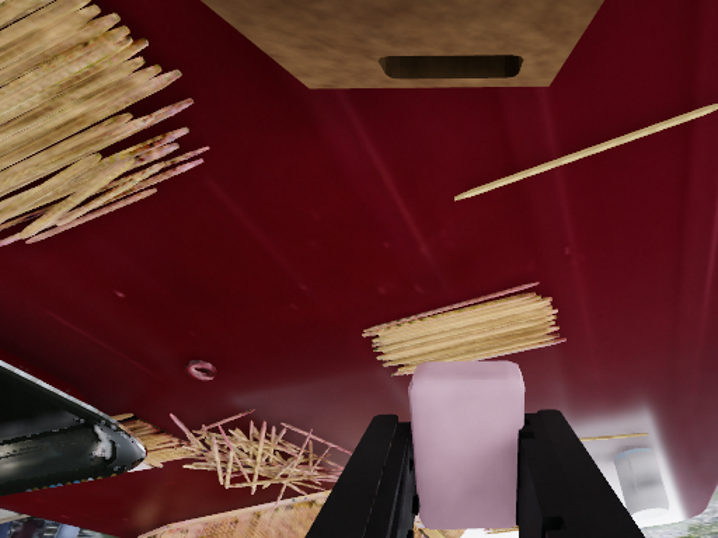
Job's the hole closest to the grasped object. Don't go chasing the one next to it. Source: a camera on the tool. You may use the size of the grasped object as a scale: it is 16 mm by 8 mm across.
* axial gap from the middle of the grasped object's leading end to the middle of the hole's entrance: 36.6 mm

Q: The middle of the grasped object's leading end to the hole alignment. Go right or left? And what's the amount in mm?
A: left, 0.6 mm

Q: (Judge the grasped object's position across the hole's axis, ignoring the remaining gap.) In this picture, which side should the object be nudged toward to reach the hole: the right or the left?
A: It should be nudged toward the left.
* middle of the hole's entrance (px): (451, 67)
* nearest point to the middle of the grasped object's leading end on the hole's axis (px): (461, 357)
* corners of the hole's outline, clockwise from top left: (375, 56), (525, 54), (516, 77), (388, 79)

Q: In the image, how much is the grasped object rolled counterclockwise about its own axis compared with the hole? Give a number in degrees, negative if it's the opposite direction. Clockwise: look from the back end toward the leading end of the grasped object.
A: +1

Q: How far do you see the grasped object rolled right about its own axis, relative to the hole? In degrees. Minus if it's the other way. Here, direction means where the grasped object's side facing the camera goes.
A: -1
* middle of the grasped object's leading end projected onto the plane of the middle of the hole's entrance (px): (457, 55)

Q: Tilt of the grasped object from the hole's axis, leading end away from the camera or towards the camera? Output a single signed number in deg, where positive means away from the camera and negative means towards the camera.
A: -1
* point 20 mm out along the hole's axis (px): (457, 242)

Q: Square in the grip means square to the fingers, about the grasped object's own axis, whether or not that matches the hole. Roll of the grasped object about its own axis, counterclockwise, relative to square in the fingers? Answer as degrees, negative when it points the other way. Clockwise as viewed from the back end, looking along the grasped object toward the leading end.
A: +2
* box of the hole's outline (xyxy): [375, 54, 525, 79]
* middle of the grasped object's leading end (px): (466, 367)

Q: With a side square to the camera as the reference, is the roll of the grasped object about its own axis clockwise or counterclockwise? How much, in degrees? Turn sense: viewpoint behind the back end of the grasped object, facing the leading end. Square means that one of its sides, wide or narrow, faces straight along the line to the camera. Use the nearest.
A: counterclockwise, 2°

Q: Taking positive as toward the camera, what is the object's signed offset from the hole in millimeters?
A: +4.4 mm

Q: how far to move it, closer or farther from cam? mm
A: farther, 4.4 mm
